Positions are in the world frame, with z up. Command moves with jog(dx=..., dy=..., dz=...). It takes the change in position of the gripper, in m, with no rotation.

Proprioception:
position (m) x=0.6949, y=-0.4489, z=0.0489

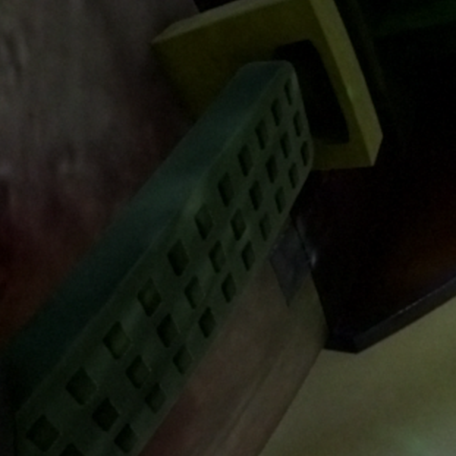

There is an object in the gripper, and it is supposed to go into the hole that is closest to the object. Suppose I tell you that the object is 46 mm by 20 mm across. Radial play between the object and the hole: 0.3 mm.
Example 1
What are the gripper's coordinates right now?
x=0.6949, y=-0.4489, z=0.0489
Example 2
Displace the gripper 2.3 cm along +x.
jog(dx=0.0230, dy=0.0000, dz=0.0000)
